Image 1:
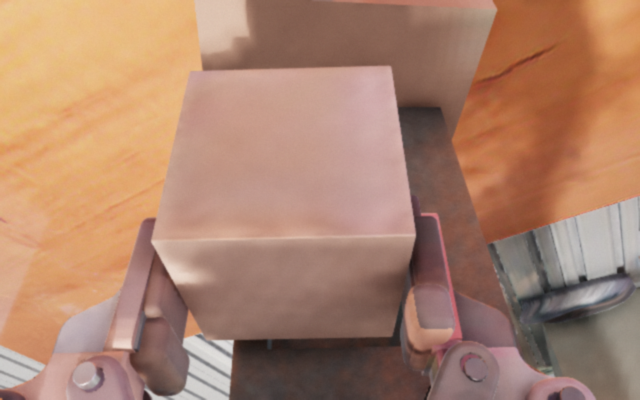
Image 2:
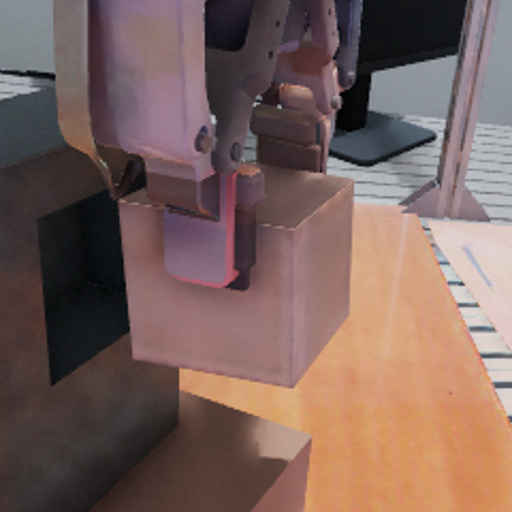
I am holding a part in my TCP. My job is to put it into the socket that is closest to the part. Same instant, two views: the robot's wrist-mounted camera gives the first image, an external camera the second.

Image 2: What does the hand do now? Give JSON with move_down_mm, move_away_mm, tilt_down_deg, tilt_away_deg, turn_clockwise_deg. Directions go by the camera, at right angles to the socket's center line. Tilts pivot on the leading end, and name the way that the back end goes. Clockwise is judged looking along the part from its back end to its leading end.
{"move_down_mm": 12.3, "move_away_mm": -15.1, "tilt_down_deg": 7, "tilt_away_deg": -1, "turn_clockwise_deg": -2}
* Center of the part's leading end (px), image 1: (300, 257)
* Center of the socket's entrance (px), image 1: (352, 269)
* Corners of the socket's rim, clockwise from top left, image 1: (271, 208), (418, 207), (451, 345), (267, 349)
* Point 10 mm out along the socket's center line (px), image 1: (354, 253)
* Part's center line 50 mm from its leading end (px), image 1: (289, 163)
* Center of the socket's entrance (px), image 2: (110, 269)
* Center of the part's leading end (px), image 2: (172, 252)
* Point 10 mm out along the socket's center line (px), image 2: (136, 277)
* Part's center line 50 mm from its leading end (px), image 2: (302, 274)
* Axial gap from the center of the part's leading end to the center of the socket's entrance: 10.9 mm
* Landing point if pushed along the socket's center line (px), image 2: (146, 244)
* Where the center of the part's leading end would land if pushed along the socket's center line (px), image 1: (299, 275)
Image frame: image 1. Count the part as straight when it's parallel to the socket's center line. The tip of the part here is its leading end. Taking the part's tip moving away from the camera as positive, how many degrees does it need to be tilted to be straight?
-6°
